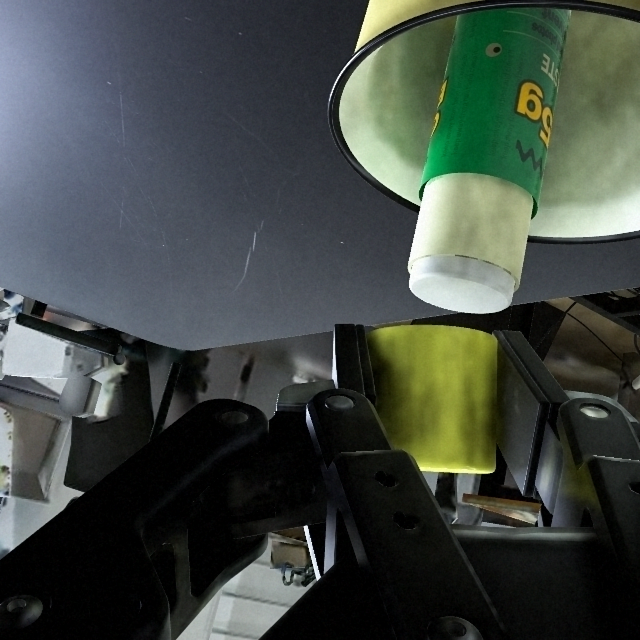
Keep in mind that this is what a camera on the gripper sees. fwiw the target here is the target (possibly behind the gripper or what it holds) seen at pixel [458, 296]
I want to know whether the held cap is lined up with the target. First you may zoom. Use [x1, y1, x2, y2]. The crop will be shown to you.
[270, 250, 560, 540]
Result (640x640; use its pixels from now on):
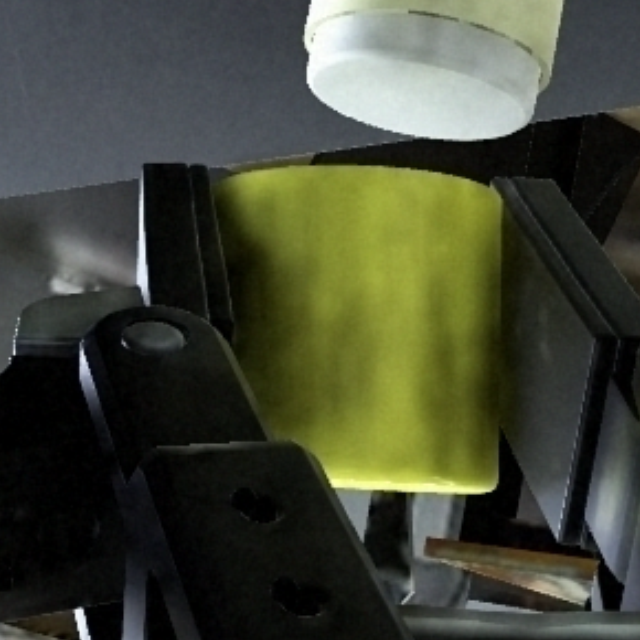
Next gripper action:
Tilt the held cap's rear end 9.8° left and 4.3° towards the camera, pivoting on its leading end. Move the held cap 4.4 mm right and 3.8 mm away from the camera. Then guide it straight on.
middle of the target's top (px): [416, 102]
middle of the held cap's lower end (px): [354, 196]
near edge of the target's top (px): [426, 61]
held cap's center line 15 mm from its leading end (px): [350, 338]
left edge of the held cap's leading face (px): [211, 191]
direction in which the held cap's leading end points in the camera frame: [0.06, -0.97, 0.22]
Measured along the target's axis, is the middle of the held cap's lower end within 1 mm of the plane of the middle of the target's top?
no
